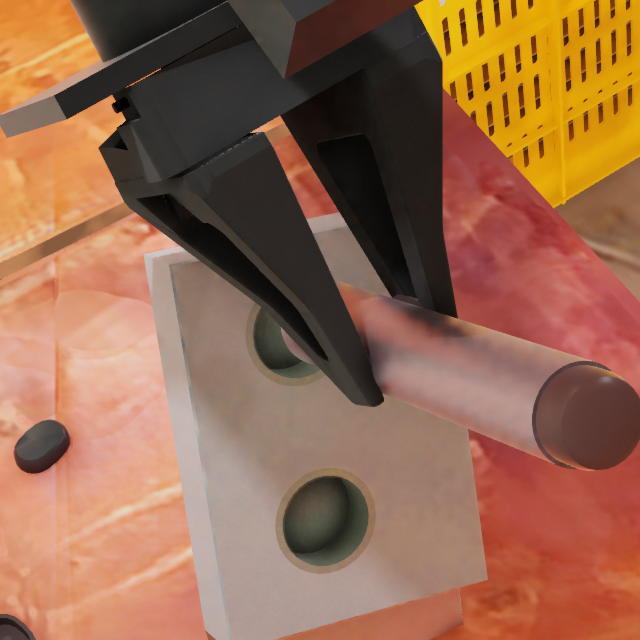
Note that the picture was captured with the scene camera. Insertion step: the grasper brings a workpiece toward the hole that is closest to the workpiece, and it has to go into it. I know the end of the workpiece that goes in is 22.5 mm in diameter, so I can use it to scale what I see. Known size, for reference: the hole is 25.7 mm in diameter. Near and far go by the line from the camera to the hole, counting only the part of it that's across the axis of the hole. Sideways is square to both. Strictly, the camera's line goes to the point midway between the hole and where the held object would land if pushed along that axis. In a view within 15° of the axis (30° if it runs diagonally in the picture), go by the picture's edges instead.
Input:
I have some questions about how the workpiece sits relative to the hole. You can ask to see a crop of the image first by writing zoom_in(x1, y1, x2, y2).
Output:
zoom_in(170, 190, 520, 540)
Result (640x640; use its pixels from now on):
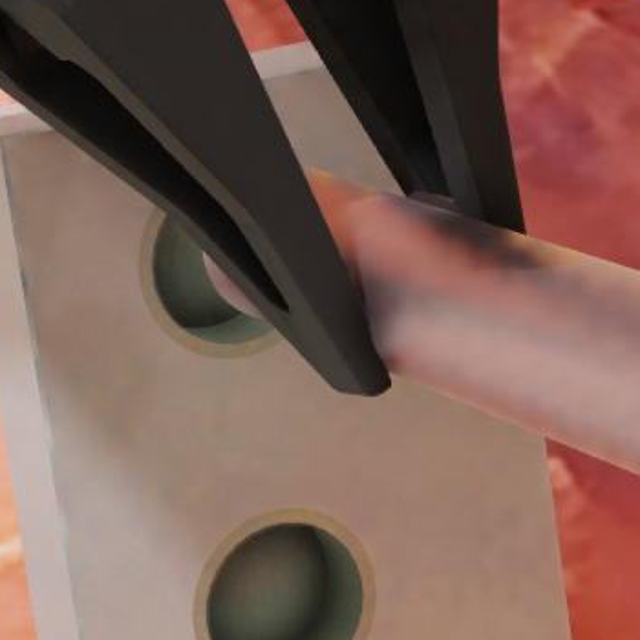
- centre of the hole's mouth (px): [233, 258]
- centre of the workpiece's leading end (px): [275, 239]
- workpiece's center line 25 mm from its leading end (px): [349, 266]
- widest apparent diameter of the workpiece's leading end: 159 px
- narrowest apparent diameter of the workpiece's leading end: 143 px
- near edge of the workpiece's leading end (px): [209, 211]
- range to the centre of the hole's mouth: 59.4 cm
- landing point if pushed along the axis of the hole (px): [212, 213]
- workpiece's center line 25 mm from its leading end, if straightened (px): [345, 268]

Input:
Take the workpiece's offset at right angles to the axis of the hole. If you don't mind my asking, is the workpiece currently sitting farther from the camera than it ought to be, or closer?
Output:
closer

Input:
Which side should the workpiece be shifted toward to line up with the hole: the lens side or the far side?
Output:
the far side

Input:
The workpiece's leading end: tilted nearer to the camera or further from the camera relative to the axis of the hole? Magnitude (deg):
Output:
nearer, 1°
